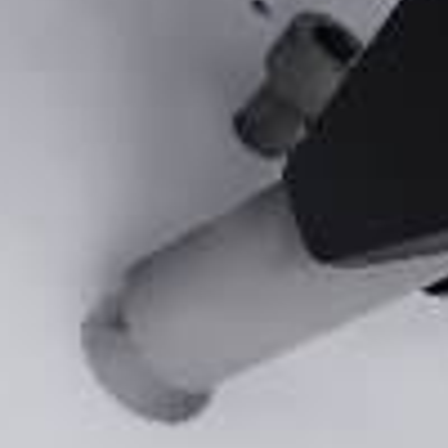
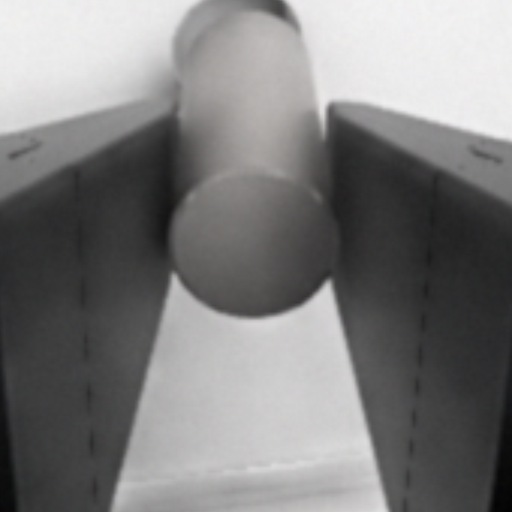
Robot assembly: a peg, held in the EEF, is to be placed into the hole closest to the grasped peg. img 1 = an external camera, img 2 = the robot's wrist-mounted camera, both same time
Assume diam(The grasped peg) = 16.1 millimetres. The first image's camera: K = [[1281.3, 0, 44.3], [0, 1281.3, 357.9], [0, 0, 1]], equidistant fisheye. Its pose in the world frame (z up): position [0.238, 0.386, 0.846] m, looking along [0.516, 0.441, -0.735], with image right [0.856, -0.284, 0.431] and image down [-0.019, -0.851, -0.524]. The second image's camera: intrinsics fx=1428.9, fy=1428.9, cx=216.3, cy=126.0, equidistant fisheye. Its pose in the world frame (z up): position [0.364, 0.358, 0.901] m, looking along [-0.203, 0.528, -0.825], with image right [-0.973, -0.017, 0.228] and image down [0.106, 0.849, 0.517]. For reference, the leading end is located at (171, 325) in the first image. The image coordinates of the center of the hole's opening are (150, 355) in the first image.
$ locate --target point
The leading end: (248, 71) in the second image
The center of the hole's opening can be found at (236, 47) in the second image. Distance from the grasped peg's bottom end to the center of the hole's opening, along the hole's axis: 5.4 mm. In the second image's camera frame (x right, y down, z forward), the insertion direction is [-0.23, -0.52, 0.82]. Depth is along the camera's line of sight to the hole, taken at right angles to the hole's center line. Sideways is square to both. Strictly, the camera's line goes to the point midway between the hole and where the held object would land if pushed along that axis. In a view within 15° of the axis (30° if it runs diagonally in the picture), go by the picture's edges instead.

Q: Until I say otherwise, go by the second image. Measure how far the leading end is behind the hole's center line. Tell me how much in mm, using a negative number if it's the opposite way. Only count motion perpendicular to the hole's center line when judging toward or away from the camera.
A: +0.6
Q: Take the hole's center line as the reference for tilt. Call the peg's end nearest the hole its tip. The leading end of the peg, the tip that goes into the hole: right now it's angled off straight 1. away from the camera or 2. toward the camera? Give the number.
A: 1
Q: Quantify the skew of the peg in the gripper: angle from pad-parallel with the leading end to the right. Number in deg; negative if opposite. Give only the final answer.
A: -1
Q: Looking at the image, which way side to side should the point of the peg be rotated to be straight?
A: Left
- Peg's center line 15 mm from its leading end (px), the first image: (275, 271)
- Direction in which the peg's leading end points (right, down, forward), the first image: [-0.66, 0.36, 0.66]
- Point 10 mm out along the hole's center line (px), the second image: (256, 85)
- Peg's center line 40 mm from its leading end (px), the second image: (252, 205)
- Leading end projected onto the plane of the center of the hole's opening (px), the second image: (238, 50)
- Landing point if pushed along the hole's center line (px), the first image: (147, 351)
